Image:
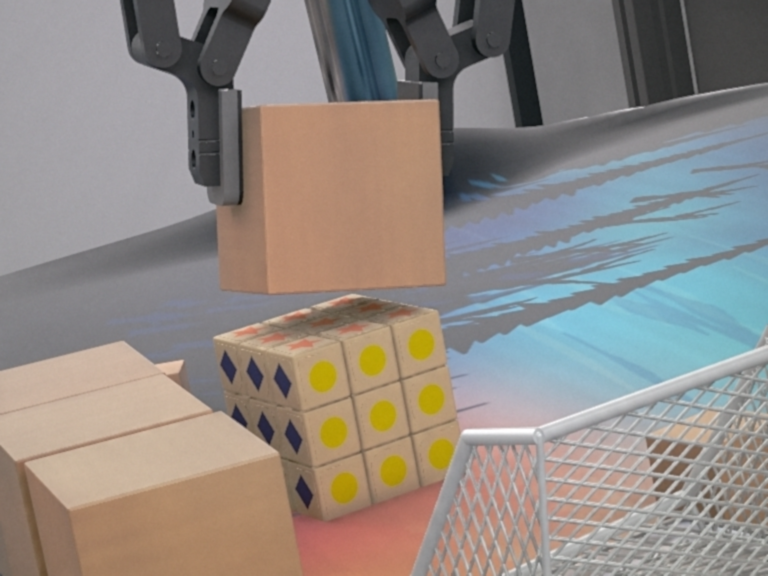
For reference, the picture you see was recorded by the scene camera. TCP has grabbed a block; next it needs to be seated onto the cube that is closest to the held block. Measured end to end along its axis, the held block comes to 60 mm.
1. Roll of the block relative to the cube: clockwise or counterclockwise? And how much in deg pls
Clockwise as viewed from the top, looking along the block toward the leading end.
clockwise, 12°

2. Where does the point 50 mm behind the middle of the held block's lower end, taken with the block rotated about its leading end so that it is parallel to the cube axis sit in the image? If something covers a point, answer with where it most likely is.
(302, 139)

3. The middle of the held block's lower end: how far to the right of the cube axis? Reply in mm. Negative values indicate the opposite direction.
+4.3

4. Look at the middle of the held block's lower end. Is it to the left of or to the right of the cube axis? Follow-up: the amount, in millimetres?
right, 4.3 mm

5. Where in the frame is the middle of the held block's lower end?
(330, 288)

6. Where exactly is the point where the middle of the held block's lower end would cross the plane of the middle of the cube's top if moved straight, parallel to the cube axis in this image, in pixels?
(336, 319)

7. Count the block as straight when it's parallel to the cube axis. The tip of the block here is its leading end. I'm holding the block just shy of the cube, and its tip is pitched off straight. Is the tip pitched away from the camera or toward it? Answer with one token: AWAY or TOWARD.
TOWARD

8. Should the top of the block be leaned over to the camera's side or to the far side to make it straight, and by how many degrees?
To the camera's side, 10 degrees.

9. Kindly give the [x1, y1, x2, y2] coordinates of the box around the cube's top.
[210, 291, 440, 355]

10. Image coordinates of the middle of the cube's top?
(323, 322)

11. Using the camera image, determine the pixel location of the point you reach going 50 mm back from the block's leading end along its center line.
(324, 135)

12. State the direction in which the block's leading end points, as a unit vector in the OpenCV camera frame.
[0.04, 1.00, 0.04]

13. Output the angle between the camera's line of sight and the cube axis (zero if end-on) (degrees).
77°

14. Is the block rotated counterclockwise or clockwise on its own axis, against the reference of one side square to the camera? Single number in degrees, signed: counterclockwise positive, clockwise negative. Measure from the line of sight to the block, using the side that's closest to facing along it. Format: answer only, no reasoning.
+17

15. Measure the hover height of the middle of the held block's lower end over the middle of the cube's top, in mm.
10.8 mm

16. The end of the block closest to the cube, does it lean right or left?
It leans left.

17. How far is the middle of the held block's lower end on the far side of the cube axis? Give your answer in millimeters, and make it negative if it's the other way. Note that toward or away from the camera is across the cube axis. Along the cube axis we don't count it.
0.0
